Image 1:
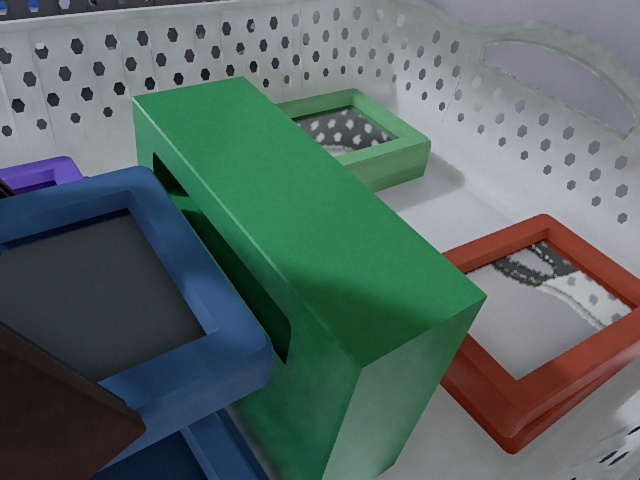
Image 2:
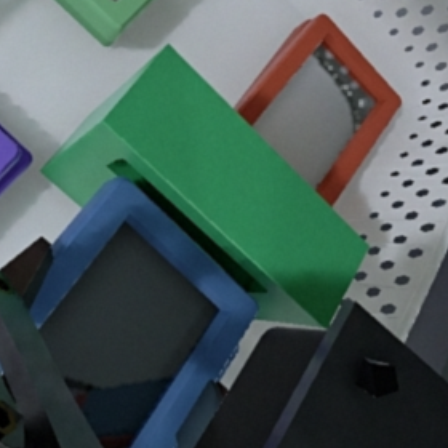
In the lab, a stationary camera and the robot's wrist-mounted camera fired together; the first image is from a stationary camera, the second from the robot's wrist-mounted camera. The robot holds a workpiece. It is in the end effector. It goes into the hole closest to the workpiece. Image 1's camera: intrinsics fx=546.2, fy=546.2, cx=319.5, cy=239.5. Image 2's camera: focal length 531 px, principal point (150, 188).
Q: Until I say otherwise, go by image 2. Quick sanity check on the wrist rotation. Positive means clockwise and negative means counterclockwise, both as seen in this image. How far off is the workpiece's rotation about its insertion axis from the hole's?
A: 2°
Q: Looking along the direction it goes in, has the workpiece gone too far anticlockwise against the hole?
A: No
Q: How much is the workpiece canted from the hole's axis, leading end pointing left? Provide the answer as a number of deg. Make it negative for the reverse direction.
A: -1
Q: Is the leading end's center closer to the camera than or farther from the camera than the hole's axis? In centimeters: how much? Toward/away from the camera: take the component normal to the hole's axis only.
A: Farther, 0.16 cm
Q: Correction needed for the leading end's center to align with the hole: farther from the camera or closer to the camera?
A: Closer
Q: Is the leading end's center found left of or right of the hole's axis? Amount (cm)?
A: Right, 0.22 cm
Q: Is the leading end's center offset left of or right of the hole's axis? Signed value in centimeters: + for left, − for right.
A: -0.22
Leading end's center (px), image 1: (205, 259)
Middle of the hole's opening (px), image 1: (212, 246)
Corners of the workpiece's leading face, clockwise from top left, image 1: (148, 159), (280, 345), (273, 379), (151, 197)
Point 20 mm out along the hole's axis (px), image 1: (138, 273)
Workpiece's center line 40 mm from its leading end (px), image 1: (39, 318)
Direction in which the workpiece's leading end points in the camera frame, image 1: [0.81, -0.31, 0.50]
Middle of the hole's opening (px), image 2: (188, 230)
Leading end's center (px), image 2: (188, 242)
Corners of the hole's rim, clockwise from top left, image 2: (105, 165), (121, 156), (271, 293), (246, 292)
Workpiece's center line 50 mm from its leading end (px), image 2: (101, 362)
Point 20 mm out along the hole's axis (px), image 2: (157, 275)
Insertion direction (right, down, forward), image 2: [0.56, -0.74, 0.38]
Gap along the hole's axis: 0.34 cm
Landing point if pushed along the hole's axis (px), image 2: (193, 235)
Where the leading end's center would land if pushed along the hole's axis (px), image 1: (217, 255)
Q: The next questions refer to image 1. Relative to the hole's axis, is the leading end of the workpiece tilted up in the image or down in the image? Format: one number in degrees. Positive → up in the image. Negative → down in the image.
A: -1
